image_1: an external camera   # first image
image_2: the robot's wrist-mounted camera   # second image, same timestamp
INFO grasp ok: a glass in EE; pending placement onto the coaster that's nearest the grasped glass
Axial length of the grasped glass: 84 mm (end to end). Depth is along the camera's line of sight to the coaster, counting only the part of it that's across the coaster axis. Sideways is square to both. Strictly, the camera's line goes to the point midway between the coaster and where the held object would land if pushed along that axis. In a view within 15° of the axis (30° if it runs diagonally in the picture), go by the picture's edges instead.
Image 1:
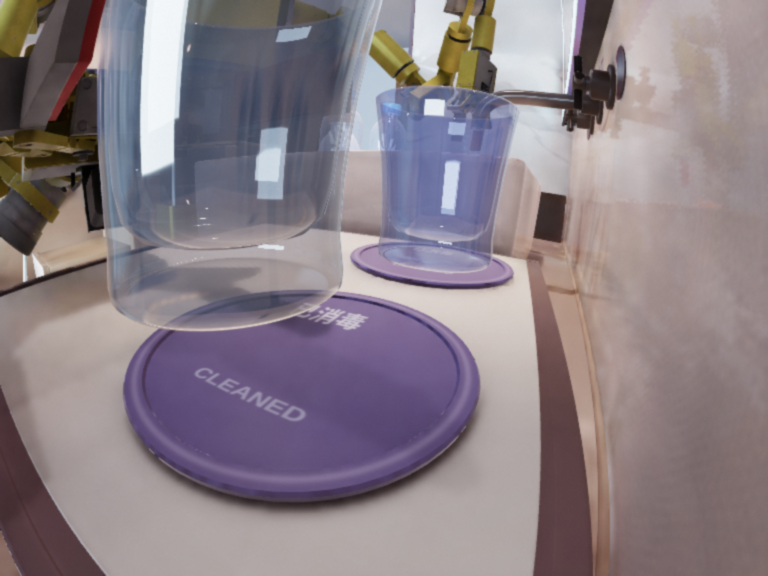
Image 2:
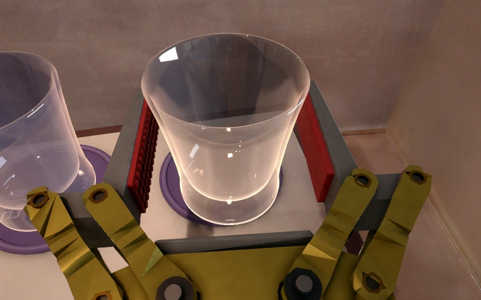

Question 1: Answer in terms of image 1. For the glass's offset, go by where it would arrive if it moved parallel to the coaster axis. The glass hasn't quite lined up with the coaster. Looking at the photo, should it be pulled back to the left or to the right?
It should be pulled back to the right.
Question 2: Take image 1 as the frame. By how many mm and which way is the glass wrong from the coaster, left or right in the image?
18 mm left
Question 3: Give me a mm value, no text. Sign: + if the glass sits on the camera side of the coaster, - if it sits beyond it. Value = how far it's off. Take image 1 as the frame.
-13
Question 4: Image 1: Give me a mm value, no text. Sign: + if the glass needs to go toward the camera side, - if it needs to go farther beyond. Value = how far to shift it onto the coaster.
13
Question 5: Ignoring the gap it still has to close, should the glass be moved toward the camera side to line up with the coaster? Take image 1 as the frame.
Yes
